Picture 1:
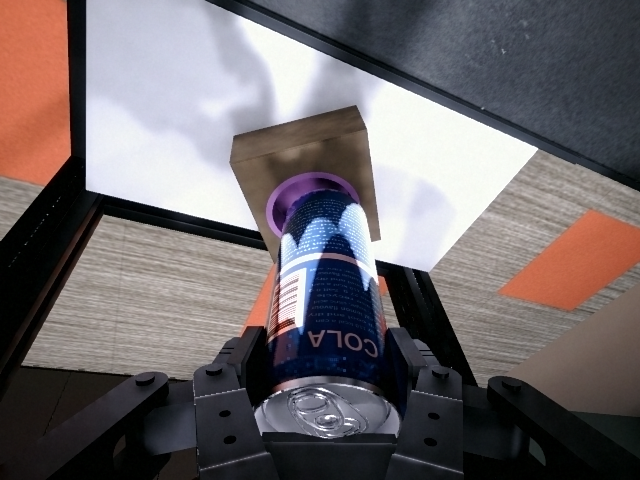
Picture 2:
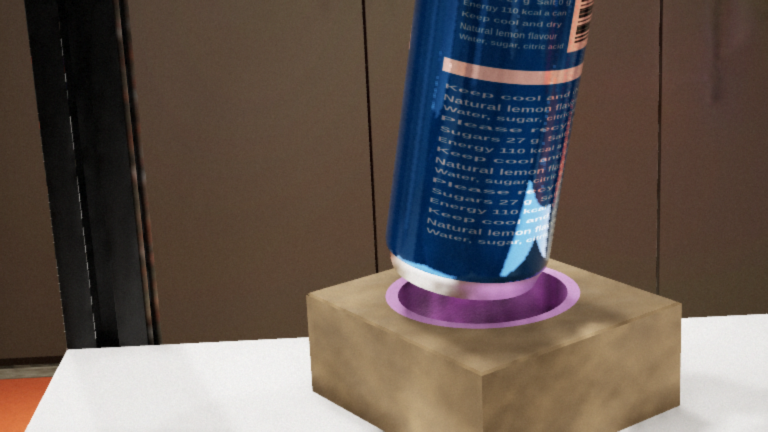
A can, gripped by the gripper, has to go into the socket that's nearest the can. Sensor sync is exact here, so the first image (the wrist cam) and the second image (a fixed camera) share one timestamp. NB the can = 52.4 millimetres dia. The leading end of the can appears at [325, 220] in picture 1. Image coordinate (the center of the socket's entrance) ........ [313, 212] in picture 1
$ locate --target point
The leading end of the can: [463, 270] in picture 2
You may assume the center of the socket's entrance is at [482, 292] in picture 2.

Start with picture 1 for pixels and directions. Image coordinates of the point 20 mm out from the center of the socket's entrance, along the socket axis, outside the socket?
[316, 232]
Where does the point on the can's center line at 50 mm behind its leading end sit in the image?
[325, 269]
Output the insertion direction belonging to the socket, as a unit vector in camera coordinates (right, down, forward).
[-0.11, -0.67, 0.73]
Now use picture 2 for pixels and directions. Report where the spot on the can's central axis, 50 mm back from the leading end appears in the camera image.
[485, 121]
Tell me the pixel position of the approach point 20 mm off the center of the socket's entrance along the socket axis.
[480, 233]
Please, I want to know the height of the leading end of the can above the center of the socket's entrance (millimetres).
8.9 mm
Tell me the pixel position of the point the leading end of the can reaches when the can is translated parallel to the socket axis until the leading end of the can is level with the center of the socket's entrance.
[464, 296]
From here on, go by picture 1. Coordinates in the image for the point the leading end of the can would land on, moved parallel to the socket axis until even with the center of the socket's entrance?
[323, 211]
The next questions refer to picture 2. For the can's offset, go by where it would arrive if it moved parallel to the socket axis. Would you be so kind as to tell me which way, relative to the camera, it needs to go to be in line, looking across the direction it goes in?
Away from the camera
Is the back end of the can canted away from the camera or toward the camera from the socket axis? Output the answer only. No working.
Toward
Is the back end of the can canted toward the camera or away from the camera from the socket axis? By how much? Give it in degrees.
Toward, 4 degrees
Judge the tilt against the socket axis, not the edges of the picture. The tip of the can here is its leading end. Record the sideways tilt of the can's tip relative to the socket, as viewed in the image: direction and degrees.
Left, 9°
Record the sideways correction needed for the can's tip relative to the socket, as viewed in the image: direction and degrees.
Right, 9°
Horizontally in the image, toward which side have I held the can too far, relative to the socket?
The left.
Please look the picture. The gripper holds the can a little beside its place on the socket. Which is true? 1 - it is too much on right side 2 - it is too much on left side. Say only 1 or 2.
2
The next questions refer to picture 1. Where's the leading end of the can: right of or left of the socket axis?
Right
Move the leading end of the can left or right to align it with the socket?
Left
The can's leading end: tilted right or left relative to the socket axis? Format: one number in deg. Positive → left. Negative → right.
-6
